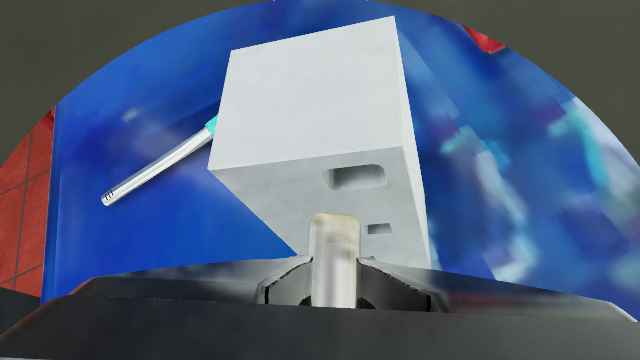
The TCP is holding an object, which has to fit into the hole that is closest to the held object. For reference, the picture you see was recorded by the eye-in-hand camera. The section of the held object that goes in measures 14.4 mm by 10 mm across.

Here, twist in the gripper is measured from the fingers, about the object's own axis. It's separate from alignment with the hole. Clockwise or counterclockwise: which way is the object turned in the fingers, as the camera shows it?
clockwise
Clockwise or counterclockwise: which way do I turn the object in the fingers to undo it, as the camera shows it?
counterclockwise
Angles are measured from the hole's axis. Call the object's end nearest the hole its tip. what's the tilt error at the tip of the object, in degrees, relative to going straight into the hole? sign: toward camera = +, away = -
+4°
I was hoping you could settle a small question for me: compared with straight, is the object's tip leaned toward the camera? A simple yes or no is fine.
Yes
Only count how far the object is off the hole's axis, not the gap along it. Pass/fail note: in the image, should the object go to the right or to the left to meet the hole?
To the right
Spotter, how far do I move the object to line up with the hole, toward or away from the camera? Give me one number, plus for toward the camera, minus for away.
+1.7 mm
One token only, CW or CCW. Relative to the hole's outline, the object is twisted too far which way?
CW
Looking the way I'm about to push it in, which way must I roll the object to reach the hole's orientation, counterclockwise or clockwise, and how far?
Counterclockwise, 26°.
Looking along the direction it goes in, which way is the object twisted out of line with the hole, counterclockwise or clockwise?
It's twisted 26° clockwise out of line.
